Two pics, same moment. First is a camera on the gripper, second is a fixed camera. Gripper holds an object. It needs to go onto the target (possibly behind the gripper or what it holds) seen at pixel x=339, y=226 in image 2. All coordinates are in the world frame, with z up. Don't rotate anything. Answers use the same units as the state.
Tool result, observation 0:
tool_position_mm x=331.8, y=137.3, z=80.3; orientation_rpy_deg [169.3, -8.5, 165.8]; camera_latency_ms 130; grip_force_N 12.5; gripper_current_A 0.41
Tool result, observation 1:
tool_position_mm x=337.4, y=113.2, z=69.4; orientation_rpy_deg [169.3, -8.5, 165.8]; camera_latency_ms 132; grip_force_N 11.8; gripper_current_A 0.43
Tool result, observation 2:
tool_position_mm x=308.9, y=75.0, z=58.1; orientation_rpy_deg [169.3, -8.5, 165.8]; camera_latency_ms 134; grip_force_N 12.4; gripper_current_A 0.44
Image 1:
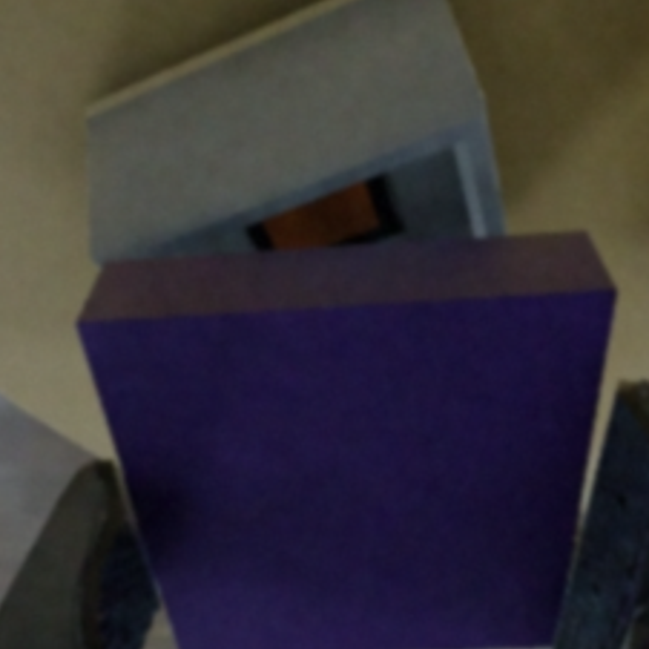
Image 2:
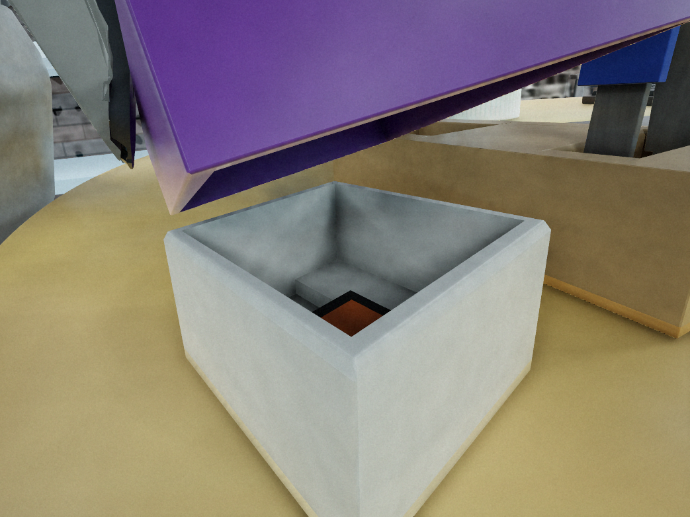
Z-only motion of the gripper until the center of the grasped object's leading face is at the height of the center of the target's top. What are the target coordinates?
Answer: x=308.9, y=75.0, z=40.1
